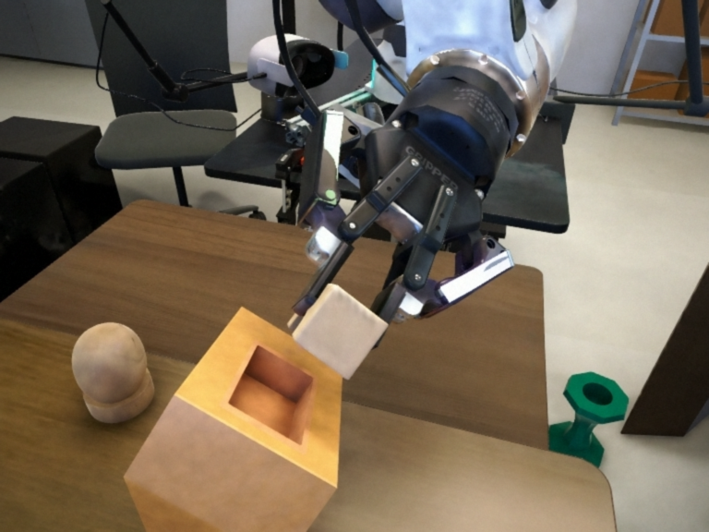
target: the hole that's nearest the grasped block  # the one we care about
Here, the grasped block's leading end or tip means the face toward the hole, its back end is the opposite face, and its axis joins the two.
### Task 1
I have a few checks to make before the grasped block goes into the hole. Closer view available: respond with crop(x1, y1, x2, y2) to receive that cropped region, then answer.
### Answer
crop(170, 252, 450, 532)
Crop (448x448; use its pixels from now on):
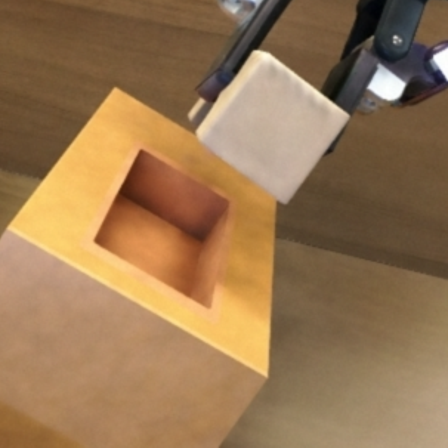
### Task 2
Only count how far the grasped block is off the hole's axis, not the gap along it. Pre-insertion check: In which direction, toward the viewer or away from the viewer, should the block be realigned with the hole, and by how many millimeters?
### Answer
Toward the viewer, 10.8 mm
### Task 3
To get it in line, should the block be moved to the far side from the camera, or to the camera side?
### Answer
To the camera side, 10.8 mm.
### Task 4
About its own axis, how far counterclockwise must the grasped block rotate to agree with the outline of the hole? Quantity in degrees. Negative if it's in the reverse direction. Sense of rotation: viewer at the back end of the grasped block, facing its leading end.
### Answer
-1
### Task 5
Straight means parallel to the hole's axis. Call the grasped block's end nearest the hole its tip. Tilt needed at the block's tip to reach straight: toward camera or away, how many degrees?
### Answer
Away, 16°
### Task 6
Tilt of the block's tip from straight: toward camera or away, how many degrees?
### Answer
Toward, 16°
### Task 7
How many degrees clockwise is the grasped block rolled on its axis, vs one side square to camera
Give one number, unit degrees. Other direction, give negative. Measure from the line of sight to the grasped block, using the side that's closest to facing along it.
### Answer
-10
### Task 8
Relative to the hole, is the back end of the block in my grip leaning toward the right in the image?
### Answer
Yes
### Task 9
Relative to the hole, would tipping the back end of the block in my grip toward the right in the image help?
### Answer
No
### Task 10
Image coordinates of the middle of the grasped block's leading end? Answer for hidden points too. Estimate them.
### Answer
(230, 155)
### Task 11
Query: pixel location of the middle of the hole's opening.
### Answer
(171, 218)
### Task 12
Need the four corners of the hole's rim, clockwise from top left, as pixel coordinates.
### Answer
(140, 148), (230, 201), (210, 310), (92, 241)
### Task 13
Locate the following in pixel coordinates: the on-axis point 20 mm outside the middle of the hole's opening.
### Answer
(207, 163)
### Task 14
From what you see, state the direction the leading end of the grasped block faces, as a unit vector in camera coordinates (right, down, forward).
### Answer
[-0.60, 0.79, -0.11]
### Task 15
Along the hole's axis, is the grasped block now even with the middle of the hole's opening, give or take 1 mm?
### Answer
No
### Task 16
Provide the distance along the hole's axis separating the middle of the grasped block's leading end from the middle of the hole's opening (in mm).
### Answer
21.7 mm
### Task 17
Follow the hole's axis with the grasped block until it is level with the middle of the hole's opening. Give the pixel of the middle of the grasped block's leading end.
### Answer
(192, 213)
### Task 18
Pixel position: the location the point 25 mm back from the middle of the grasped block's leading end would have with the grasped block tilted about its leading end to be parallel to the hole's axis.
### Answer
(275, 87)
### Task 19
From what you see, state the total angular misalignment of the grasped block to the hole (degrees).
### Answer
16°
